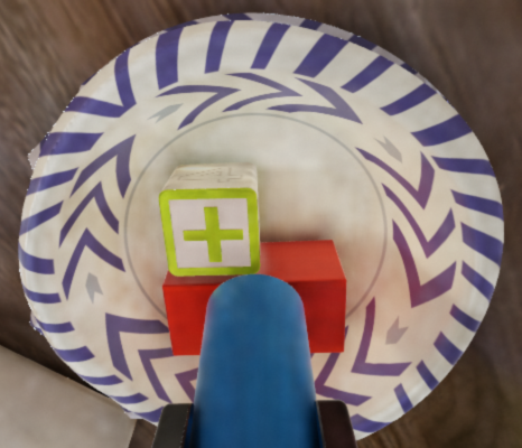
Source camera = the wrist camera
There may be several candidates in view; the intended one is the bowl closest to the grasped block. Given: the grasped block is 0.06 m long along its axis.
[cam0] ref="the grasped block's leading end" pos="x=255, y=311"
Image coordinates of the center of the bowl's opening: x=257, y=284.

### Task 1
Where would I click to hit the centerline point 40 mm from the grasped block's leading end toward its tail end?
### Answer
x=255, y=432

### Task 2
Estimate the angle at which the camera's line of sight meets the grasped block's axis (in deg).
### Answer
42.2°

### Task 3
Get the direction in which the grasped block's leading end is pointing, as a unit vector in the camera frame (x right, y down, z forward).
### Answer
[0.03, -0.52, 0.86]

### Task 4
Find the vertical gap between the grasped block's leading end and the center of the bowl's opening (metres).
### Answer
0.0067 m

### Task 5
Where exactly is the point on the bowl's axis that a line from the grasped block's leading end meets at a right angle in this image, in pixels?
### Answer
x=257, y=295

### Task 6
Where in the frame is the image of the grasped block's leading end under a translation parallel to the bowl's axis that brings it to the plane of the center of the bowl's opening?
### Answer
x=255, y=299

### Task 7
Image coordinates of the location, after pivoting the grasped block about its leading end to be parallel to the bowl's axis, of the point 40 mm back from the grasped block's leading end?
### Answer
x=253, y=416

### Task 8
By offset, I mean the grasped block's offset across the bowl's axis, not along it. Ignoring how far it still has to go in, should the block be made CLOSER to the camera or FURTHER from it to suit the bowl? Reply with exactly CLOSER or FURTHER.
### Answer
CLOSER

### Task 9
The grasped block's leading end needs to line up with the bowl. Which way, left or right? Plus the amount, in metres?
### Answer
right, 0.0006 m

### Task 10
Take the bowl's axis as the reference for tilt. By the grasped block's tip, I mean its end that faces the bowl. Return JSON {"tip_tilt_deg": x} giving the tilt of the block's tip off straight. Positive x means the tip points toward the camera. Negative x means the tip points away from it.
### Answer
{"tip_tilt_deg": 7.8}

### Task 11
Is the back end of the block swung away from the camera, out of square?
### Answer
Yes
